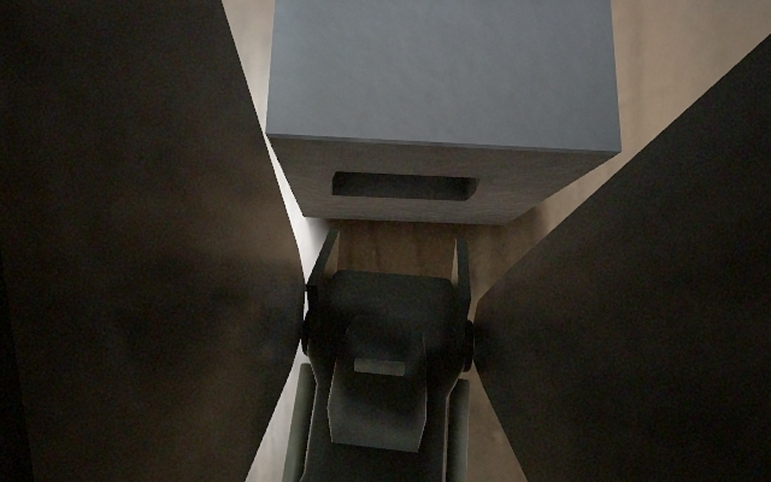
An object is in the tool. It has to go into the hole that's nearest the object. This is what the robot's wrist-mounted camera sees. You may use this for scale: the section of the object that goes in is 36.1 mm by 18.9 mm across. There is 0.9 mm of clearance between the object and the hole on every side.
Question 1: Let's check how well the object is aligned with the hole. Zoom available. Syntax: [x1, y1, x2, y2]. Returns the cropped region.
[140, 32, 590, 482]
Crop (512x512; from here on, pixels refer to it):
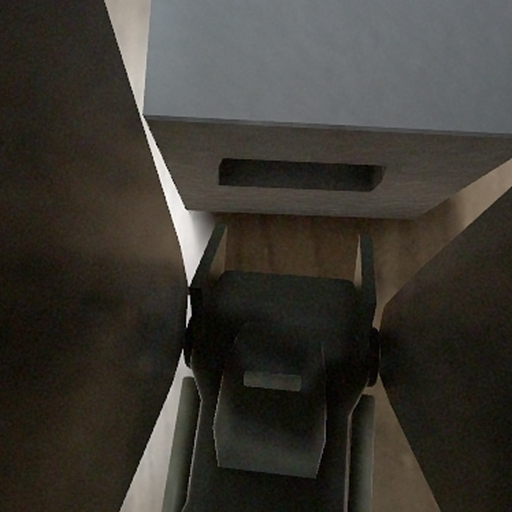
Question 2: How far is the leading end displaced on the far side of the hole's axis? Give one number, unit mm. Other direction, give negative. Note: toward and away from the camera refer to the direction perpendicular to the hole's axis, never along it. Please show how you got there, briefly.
Leading end at (292, 228), hole at (300, 176)
Gap along the axis ≈ 14.1 mm
Pushed straight in, it lands at (293, 159)
Its miss has a component of 16.6 px towards the camera
Scale that way ≈ 1.45 px/mm
Offset = 16.6 / 1.45 = 11.4 mm
Answer: -11.4
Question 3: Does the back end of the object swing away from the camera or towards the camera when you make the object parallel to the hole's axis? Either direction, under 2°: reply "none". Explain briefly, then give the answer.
If it were straight, the object would be seen about 79° from end-on
It's seen about 70° from end-on
Its back end leans 79 - 70 = 9° towards the camera, so its leading end points away from the camera
Answer: Away
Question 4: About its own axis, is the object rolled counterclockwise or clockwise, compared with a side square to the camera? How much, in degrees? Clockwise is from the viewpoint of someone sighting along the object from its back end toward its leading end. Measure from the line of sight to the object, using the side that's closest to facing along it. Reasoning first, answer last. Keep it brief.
Across its leading end, its midline runs from (215, 222) to (371, 233)
Square to the camera, that would run from (214, 220) to (370, 236)
So it's rolled about 5° counterclockwise
Answer: Counterclockwise, 5°
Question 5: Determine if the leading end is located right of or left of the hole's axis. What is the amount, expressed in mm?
Left, 1.4 mm
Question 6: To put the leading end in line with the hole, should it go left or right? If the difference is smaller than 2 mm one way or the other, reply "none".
none
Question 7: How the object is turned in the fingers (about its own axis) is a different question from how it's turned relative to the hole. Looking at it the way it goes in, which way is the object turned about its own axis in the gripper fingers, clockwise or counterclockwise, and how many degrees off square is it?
9° counterclockwise
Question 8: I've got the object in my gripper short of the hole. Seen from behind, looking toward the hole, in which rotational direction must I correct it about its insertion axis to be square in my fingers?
Clockwise
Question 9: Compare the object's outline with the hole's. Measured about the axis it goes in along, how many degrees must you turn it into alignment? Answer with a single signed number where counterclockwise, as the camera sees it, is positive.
-9 degrees
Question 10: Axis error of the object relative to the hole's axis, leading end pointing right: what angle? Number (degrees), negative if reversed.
4
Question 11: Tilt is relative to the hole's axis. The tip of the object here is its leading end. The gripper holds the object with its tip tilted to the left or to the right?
The tip is tilted to the right.
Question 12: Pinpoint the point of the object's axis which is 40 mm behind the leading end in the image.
(270, 445)
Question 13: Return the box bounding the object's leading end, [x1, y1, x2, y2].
[214, 221, 371, 234]
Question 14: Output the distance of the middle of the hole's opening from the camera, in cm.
11.6 cm
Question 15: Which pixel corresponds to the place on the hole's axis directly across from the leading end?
(299, 238)
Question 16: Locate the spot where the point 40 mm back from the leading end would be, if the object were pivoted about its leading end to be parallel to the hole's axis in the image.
(288, 441)
